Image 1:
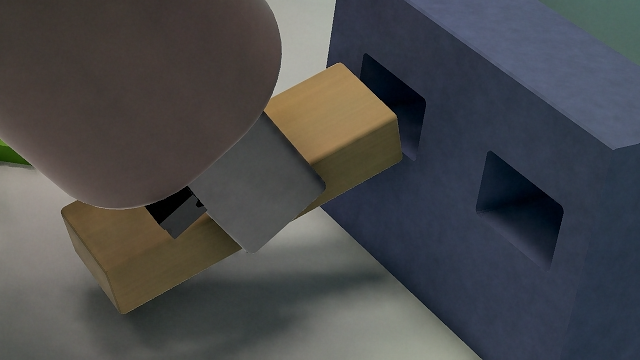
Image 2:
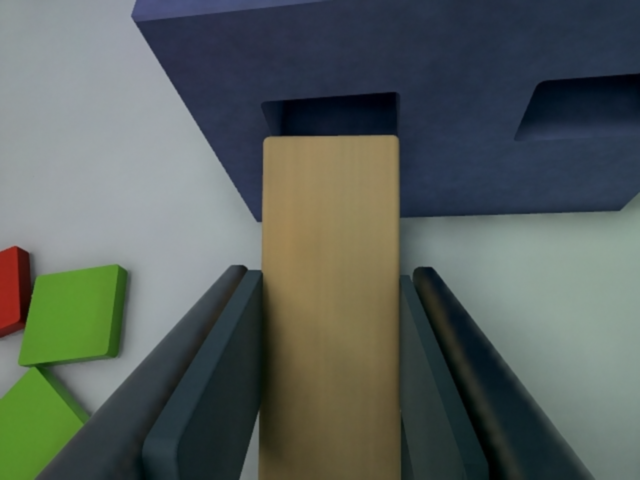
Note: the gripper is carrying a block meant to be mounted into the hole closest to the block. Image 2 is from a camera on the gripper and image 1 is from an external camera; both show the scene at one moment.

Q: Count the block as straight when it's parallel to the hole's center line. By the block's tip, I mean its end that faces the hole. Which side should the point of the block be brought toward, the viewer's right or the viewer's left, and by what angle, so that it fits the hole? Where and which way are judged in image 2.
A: The viewer's right, 1.7°

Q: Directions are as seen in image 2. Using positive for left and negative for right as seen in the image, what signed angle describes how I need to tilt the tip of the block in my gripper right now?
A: -1.7°

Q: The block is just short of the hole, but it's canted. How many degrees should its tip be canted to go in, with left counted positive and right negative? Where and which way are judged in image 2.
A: -1.7°

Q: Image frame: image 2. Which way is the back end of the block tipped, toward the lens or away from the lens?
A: Away from the lens
